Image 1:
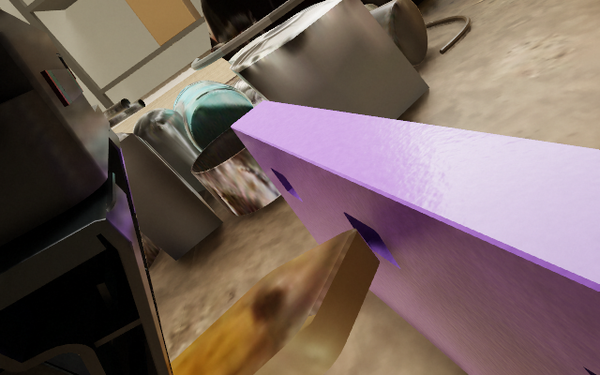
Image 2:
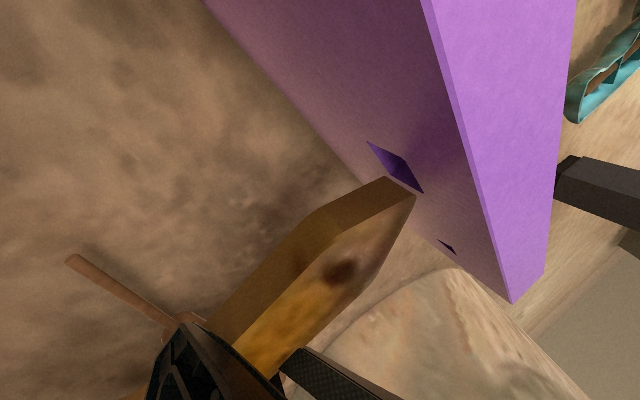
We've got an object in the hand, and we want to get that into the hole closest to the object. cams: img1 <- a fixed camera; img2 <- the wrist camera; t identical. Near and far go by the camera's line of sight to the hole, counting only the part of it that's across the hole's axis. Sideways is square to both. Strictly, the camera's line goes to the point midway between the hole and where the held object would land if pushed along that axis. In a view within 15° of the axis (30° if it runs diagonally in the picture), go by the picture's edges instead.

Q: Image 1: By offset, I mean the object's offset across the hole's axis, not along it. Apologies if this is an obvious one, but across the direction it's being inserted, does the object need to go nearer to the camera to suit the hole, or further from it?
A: further

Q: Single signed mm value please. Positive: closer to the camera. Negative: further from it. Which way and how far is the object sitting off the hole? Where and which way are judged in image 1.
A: 5.0

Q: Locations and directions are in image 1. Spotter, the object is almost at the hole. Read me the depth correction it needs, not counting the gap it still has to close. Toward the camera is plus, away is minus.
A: -5.0 mm

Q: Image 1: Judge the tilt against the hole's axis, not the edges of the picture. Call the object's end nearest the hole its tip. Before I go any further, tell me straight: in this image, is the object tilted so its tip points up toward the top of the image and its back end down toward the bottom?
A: Yes

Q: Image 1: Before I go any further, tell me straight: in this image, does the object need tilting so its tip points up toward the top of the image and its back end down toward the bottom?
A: No

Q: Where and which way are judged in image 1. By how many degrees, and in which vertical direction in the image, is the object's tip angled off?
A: 2° up
